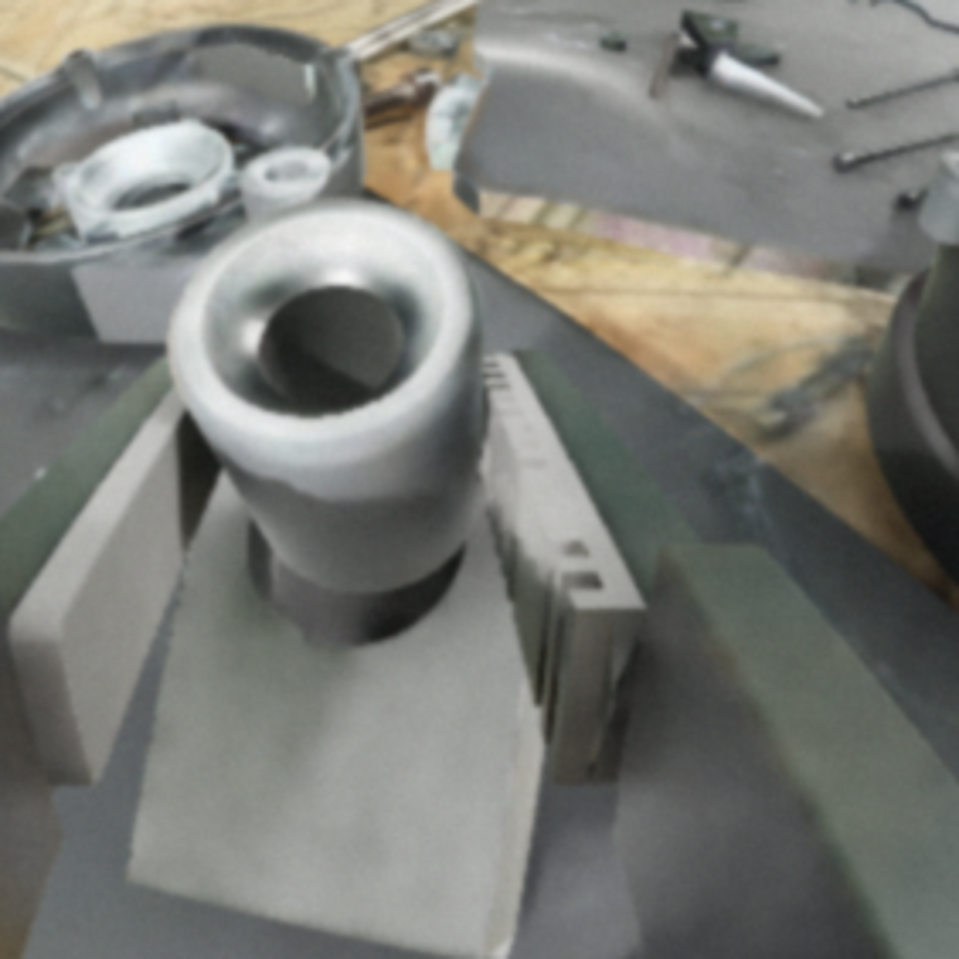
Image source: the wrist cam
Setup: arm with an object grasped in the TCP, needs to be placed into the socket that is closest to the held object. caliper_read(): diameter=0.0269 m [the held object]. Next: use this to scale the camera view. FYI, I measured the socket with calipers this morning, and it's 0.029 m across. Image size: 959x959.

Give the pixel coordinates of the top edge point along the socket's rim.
(356, 428)

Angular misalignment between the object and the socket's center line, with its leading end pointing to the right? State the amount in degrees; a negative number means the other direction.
-10

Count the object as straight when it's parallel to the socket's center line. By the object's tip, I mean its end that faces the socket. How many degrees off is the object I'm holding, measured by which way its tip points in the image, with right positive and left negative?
-10°

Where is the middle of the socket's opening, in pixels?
(353, 533)

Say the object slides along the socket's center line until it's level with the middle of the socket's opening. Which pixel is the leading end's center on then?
(387, 508)

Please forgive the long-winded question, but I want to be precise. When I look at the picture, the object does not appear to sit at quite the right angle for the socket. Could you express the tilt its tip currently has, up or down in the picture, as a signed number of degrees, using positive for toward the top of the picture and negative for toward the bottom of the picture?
-3°

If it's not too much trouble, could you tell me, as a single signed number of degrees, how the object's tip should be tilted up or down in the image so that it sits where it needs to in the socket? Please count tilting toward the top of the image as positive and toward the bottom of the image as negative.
+3°

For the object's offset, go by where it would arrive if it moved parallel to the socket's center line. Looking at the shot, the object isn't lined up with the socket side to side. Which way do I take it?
Left

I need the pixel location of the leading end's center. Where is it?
(367, 482)

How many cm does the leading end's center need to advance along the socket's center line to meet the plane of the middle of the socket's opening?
0.90 cm

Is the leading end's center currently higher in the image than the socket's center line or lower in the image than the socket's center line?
higher

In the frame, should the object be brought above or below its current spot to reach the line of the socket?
Below

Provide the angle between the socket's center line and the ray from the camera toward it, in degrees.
25°

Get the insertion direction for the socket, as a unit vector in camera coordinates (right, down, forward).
[0.23, 0.24, 0.94]
